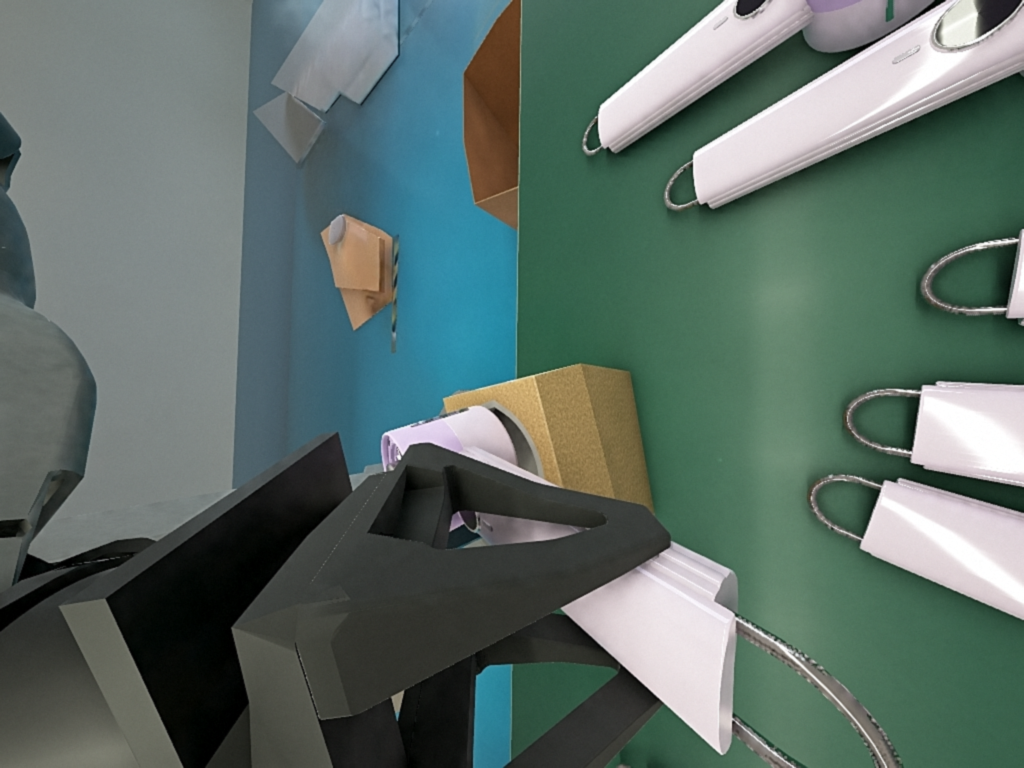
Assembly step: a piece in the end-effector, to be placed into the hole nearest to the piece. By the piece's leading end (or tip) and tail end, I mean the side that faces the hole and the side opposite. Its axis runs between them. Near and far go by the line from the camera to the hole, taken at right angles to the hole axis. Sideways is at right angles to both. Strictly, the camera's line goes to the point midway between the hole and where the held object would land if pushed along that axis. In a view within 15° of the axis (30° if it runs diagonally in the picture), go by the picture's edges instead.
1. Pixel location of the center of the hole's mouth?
(501, 459)
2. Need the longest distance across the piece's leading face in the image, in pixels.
97 px
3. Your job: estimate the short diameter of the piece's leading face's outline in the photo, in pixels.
46 px
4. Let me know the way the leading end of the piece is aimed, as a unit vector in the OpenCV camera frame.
[0.78, -0.22, 0.58]
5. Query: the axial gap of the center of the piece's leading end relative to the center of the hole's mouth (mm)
4.4 mm
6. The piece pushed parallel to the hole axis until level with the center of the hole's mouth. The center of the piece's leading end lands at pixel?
(494, 449)
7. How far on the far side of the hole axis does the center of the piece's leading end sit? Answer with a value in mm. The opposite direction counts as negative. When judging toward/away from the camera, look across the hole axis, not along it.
+2.5
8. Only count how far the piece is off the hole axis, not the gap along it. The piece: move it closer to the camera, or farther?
Closer
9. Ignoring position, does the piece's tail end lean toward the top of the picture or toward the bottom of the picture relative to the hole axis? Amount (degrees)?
up, 1°
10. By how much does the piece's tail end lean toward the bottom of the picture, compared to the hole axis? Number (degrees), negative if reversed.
-1
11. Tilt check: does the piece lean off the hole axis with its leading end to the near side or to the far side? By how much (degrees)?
near side, 2°
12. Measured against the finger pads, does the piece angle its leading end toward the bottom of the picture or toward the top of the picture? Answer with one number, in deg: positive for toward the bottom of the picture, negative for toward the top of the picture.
0
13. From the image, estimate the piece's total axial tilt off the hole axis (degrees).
2°
